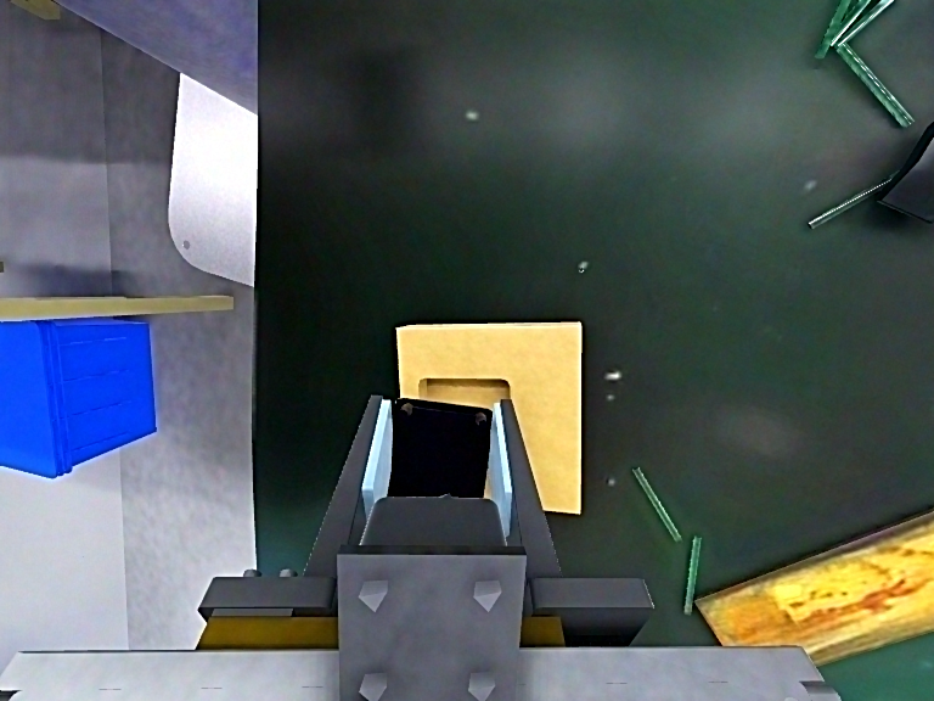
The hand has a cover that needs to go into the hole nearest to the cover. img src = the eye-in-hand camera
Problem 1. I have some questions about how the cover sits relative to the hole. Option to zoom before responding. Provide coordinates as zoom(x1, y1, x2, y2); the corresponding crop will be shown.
zoom(330, 370, 560, 600)
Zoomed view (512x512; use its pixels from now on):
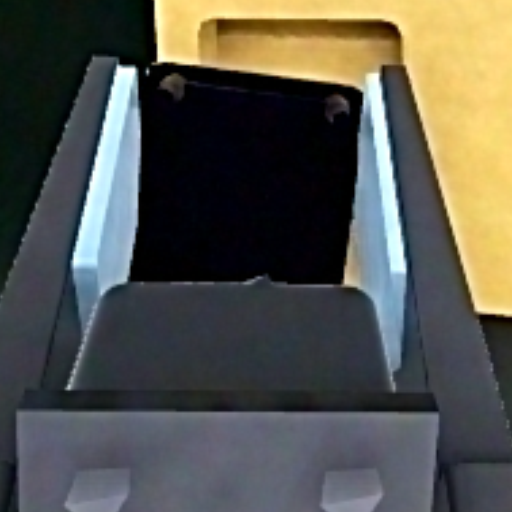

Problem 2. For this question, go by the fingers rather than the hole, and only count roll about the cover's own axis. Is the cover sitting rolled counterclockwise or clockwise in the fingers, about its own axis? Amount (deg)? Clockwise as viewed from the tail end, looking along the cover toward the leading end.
6° clockwise

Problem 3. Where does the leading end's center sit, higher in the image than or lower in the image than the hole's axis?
lower

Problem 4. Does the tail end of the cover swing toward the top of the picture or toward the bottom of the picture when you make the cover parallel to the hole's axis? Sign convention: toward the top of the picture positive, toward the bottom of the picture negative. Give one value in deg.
-10

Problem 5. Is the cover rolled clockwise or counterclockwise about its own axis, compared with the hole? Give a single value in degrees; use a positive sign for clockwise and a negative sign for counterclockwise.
9

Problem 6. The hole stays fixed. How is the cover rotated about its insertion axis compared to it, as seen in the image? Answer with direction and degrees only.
clockwise 9 degrees

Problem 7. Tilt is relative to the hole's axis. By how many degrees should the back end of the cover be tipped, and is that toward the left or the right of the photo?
16°, toward the left.

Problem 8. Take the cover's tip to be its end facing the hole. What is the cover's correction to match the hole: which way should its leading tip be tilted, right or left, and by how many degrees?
Right, 16 degrees
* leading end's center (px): [241, 195]
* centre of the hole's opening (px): [300, 130]
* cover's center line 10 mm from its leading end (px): [239, 210]
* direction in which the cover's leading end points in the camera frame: [-0.04, 0.02, 1.00]
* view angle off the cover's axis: 14°
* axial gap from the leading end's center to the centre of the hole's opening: 26.1 mm
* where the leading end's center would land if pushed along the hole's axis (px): [282, 143]
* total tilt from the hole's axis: 19°
